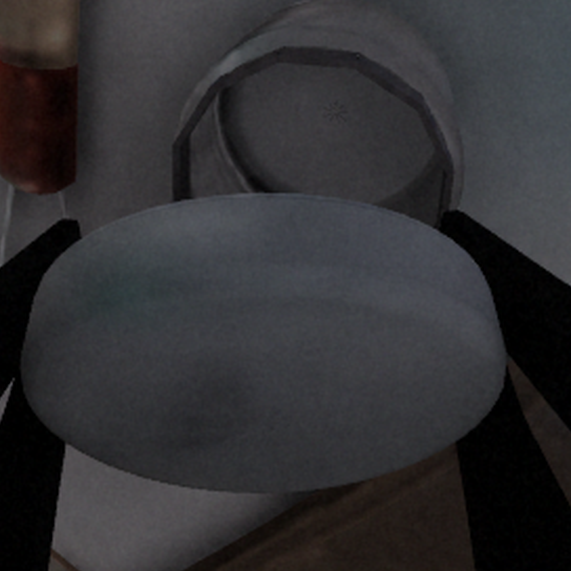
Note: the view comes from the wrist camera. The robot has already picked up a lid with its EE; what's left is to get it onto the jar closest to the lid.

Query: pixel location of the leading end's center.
[263, 347]
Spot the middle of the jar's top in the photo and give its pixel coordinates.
[308, 194]
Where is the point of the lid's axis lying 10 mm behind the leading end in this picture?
[264, 413]
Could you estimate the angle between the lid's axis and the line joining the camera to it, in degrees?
59
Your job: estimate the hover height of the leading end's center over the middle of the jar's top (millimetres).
45
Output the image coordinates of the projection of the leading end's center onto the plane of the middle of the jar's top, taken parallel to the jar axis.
[309, 206]
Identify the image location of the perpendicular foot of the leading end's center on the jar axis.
[260, 333]
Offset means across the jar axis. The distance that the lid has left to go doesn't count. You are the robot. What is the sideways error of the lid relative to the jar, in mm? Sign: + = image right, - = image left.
+1 mm
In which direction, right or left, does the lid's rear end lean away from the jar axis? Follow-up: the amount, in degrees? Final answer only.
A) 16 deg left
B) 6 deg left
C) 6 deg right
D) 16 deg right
D
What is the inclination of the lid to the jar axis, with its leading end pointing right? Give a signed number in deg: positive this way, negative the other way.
-16
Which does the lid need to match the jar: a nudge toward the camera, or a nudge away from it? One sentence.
It needs a nudge toward the camera.
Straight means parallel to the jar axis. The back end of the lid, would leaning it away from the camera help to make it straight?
No
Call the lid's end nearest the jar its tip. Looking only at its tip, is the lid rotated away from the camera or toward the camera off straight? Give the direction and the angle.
Toward the camera, 19°
